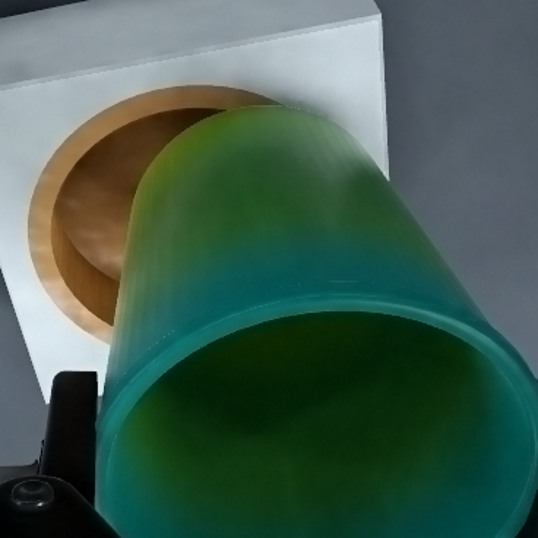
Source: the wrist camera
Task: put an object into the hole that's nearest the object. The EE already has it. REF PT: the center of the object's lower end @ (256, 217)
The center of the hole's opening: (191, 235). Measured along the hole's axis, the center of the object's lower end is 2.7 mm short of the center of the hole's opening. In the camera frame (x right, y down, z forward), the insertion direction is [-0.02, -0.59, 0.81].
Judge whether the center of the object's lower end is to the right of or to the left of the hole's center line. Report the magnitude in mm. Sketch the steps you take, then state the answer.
Leading end at (256, 217), hole at (191, 235)
Gap along the axis ≈ 2.7 mm
Pushed straight in, it lands at (254, 210)
Its miss has a component of 66.5 px to the right
Scale that way ≈ 4.78 px/mm
Offset = 66.5 / 4.78 = 13.9 mm
Answer: right, 13.9 mm

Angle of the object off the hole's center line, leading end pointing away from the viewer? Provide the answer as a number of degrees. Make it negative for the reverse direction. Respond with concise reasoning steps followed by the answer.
If it were straight, the object would be seen about 34° from end-on
It's seen about 31° from end-on
Its rear end leans 34 - 31 = 3° toward the viewer, so its leading end points away from the viewer
Answer: +3

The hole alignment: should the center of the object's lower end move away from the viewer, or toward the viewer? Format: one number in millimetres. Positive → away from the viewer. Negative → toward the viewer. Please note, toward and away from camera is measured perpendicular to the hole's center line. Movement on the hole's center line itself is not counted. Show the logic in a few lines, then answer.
Leading end at (256, 217), hole at (191, 235)
Gap along the axis ≈ 2.7 mm
Pushed straight in, it lands at (254, 210)
Its miss has a component of 13.3 px toward the viewer
Scale that way ≈ 3.95 px/mm
Offset = 13.3 / 3.95 = 3.4 mm
Answer: +3.4
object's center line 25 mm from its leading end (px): (272, 285)
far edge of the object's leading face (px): (271, 316)
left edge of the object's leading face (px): (134, 239)
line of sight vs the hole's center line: 34°
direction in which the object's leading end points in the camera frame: [-0.01, -0.55, 0.83]
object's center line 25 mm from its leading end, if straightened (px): (272, 290)
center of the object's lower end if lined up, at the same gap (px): (192, 242)
